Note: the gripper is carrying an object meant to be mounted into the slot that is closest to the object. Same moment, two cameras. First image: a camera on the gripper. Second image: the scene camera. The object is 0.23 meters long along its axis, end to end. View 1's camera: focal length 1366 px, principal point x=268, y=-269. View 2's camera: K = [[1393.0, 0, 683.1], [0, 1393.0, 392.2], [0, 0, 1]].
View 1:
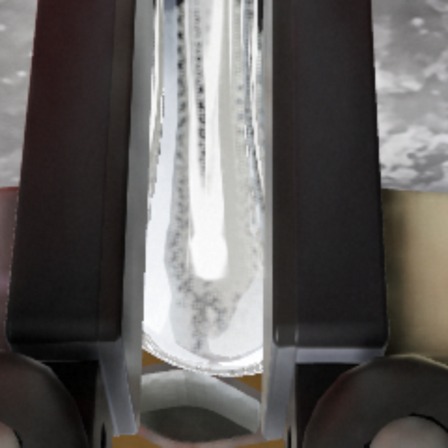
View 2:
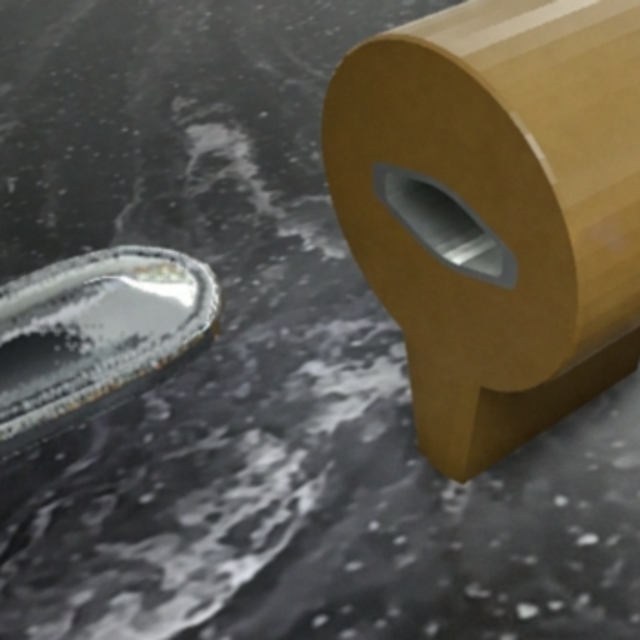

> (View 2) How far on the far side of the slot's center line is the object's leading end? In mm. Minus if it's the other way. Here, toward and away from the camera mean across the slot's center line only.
1.0
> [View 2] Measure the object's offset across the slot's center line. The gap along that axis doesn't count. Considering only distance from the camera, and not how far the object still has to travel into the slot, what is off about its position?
It is too far from the camera
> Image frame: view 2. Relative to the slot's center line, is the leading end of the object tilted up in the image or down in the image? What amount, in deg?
1° down
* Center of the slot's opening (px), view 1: x=187, y=406
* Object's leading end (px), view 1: x=208, y=360
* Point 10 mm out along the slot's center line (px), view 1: x=183, y=380
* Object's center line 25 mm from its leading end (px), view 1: x=206, y=273
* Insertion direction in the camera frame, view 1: [0.01, 0.71, 0.71]
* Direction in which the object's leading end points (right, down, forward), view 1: [-0.02, 0.71, 0.70]
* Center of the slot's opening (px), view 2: x=442, y=224
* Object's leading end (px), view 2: x=210, y=275
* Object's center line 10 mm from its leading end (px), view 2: x=127, y=312
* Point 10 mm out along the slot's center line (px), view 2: x=378, y=255
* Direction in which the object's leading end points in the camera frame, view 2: [0.67, -0.44, 0.60]
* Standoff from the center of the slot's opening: 29.2 mm
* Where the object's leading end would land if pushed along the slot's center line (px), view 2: x=415, y=180
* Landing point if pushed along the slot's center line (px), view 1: x=216, y=440
